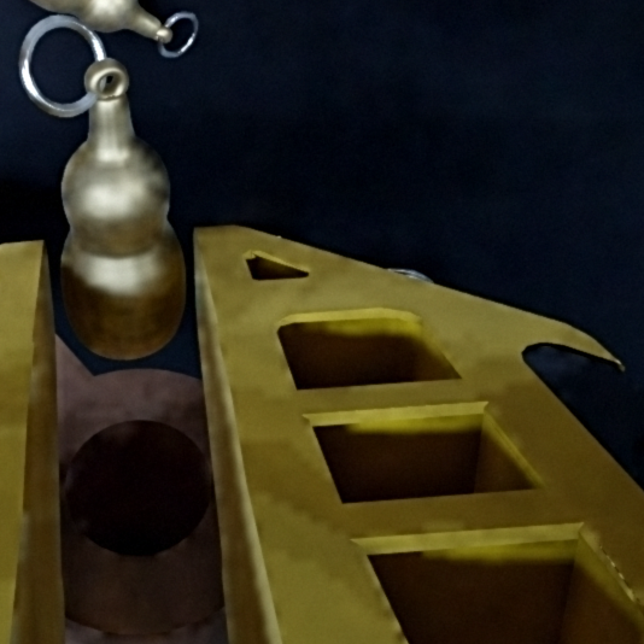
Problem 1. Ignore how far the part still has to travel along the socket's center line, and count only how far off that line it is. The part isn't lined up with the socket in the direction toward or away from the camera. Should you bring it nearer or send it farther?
Farther

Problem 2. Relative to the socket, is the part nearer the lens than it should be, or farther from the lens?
Nearer
